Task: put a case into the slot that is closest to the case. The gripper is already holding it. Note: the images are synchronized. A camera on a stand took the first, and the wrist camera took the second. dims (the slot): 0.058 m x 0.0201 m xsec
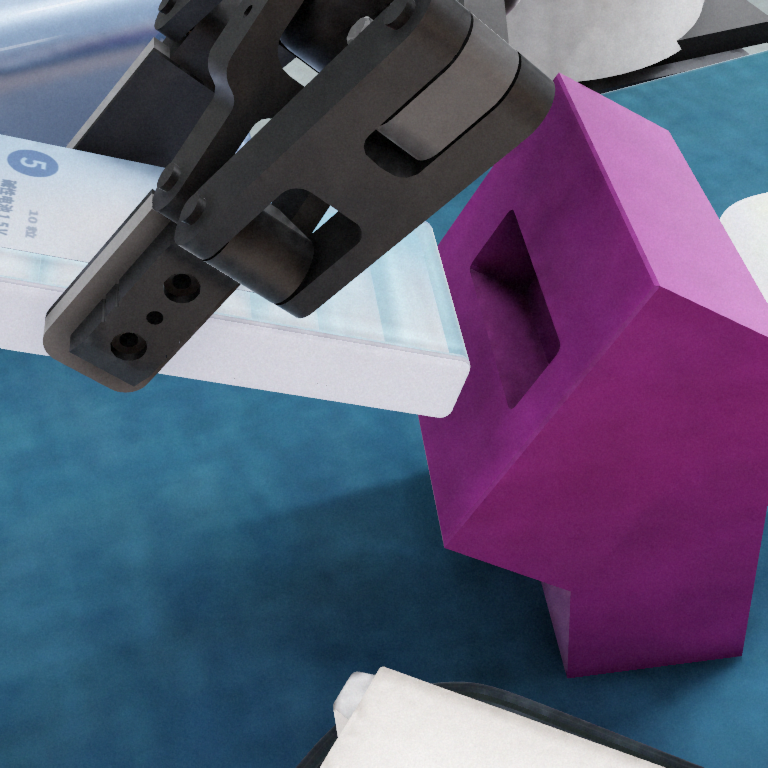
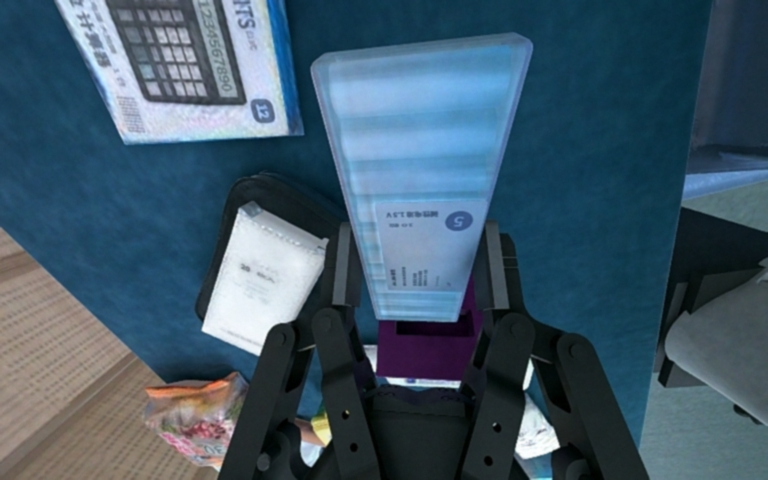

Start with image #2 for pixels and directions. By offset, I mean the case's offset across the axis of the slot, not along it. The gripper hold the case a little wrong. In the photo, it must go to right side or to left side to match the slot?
Right side
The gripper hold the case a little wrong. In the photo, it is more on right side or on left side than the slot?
Left side
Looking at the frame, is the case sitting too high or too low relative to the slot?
Too high
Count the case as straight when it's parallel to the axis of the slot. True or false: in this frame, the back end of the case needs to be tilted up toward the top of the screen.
False
